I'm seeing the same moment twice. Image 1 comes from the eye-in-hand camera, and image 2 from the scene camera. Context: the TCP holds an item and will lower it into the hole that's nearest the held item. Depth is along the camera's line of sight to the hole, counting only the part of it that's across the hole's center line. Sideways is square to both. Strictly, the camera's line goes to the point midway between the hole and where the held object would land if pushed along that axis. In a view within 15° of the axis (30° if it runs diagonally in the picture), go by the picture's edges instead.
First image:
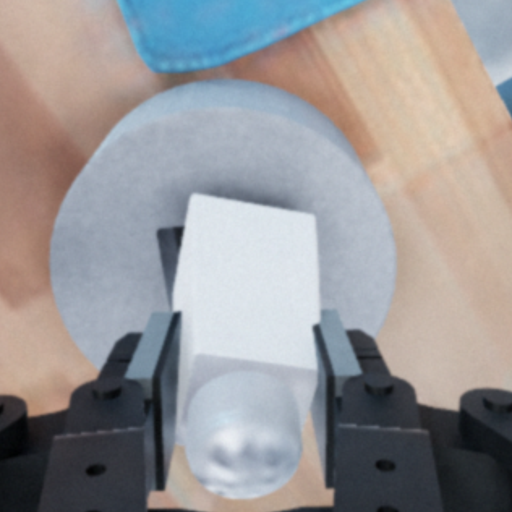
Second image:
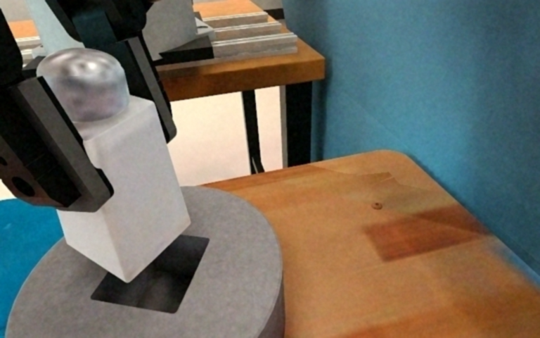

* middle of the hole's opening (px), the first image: (223,276)
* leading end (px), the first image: (242,255)
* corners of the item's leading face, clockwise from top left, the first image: (191,191), (316,213), (288,314), (172,296)
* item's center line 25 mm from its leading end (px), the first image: (241,311)
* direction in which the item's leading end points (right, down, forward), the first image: [-0.01, -0.43, 0.90]
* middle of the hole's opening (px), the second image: (154,266)
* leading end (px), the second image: (132,233)
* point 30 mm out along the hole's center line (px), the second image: (131,212)
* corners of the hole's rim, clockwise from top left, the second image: (138,229), (210,238), (176,314), (88,299)
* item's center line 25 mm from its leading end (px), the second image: (117,187)
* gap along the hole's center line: 10 mm
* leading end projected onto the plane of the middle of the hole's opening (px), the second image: (139,249)
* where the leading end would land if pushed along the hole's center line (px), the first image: (242,241)
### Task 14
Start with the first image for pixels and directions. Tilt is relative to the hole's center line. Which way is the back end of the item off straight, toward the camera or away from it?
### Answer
Away from the camera, by 7°.
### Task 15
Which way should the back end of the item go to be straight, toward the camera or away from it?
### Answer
Toward the camera, by 7°.
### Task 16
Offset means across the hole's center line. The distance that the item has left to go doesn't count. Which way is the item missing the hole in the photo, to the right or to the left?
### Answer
It's missing it to the right.
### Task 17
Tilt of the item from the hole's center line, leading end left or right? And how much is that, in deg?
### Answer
1 degree left
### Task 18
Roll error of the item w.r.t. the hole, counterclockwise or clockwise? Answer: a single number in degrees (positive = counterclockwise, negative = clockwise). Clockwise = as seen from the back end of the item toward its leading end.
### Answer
-18
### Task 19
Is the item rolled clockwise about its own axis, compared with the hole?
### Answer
yes
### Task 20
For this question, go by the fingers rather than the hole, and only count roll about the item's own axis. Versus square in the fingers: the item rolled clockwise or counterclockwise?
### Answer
clockwise
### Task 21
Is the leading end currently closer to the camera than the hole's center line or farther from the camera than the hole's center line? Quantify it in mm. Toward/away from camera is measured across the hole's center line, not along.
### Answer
12 mm closer
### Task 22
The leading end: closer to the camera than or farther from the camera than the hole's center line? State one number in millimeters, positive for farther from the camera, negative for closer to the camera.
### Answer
-12
